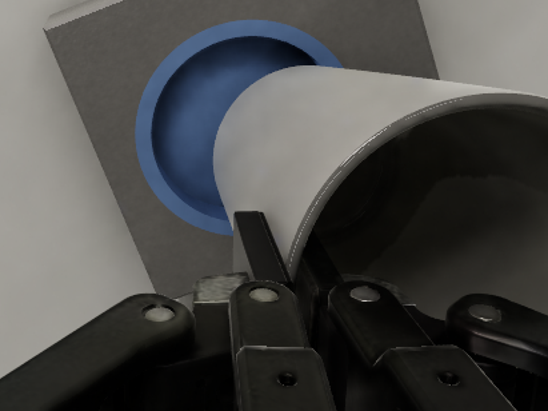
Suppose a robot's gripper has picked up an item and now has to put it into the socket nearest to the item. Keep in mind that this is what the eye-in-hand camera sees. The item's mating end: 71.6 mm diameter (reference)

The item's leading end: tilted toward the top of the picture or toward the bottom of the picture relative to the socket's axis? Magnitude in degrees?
down, 6 degrees
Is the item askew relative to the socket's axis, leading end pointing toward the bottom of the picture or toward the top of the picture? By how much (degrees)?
down, 6 degrees
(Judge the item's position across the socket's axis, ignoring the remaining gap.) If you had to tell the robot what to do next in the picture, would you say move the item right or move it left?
I'd say move it left.
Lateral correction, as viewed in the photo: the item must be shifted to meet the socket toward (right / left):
Left
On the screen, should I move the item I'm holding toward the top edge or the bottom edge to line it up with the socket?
top
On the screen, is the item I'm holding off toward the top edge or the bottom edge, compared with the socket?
bottom
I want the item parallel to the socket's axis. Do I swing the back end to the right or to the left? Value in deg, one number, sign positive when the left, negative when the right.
1
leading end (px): [304, 157]
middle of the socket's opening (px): [248, 132]
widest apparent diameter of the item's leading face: 186 px
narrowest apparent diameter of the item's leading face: 175 px
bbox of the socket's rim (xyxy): [151, 36, 343, 221]
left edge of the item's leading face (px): [212, 159]
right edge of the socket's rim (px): [343, 130]
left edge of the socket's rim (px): [151, 133]
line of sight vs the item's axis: 21 degrees
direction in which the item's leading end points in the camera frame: [-0.08, -0.15, 0.98]
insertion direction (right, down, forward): [-0.06, -0.26, 0.96]
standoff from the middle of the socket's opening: 13.0 mm
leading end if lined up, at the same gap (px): [254, 142]
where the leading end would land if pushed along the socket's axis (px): [295, 146]
